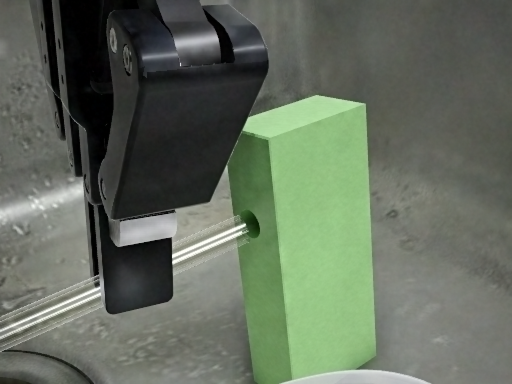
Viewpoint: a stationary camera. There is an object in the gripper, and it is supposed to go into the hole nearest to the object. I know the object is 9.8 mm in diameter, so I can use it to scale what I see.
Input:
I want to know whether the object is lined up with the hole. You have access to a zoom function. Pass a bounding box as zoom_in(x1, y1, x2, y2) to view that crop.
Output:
zoom_in(130, 170, 280, 320)
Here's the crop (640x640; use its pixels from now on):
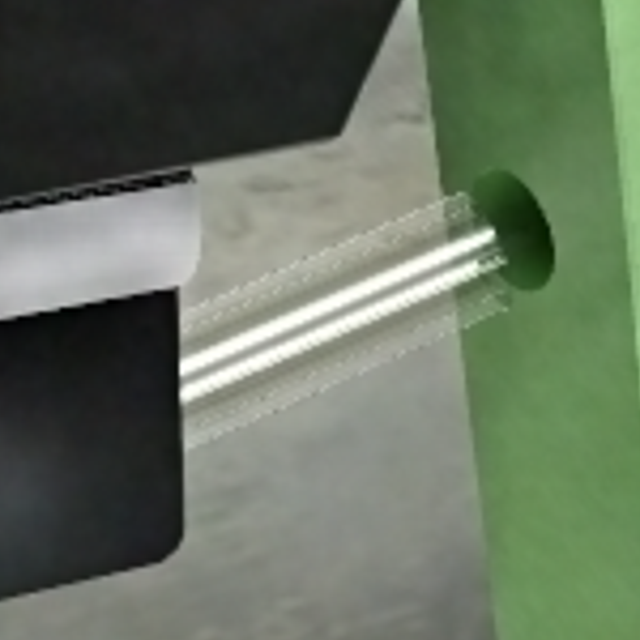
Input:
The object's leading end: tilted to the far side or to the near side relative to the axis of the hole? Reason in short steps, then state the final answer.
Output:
If it were straight, the object would be seen about 58° from end-on
It's seen about 75° from end-on
Its back end leans 75 - 58 = 17° to the far side, so its leading end points to the near side
So: near side
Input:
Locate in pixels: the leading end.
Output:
(486, 249)
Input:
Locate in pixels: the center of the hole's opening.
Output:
(511, 230)
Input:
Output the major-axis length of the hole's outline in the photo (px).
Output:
132
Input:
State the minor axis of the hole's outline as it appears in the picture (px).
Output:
71
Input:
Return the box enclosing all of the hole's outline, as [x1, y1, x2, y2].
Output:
[470, 168, 554, 292]
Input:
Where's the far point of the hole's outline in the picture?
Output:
(479, 244)
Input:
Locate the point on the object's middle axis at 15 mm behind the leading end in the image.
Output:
(315, 323)
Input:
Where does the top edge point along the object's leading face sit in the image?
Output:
(462, 192)
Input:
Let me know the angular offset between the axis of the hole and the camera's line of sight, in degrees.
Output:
57
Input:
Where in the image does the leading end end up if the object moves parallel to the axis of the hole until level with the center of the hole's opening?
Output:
(514, 236)
